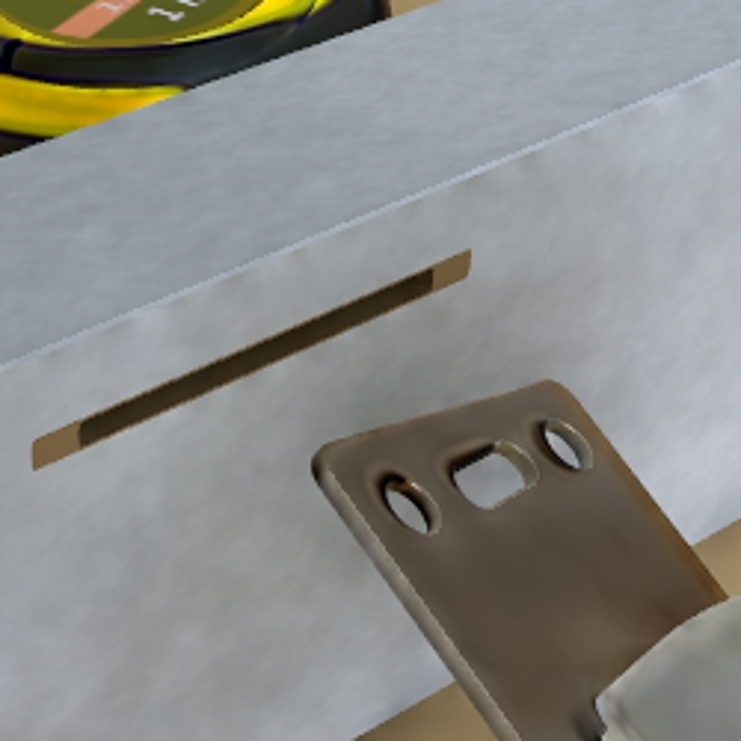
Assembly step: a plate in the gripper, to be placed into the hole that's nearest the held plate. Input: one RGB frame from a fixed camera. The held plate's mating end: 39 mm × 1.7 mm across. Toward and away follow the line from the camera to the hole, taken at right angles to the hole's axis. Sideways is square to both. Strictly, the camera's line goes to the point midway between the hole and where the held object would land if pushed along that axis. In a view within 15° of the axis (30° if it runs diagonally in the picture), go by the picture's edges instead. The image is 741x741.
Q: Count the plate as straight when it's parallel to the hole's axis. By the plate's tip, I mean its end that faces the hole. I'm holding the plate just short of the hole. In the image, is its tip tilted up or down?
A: Up
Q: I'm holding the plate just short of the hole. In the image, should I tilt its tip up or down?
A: Down
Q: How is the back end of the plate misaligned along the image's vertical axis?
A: Tilted down
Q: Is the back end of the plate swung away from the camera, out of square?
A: Yes
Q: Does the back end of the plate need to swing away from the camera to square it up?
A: No
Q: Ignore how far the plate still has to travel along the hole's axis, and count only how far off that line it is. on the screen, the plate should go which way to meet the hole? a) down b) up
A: a
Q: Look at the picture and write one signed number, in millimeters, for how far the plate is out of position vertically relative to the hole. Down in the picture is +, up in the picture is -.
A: -4.9 mm
